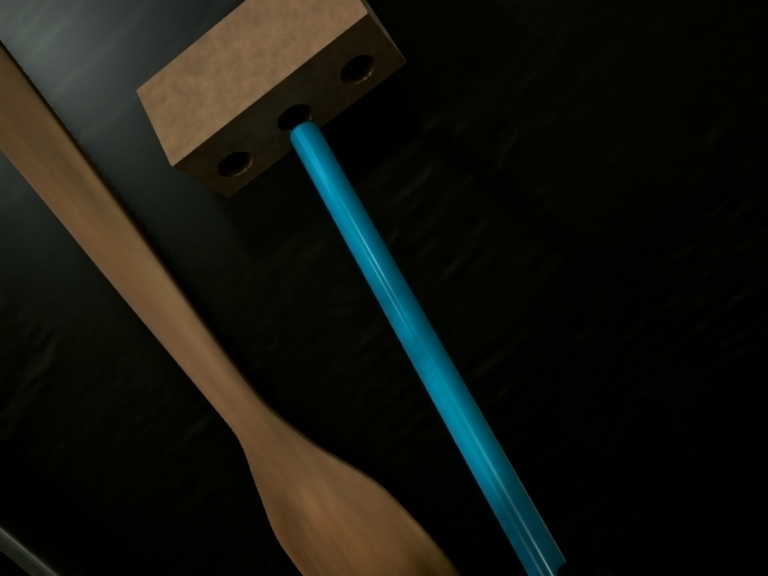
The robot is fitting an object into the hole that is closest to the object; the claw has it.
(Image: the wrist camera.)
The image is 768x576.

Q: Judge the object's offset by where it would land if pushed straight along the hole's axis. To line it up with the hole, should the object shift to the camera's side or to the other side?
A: the camera's side
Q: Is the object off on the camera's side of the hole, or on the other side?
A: the other side
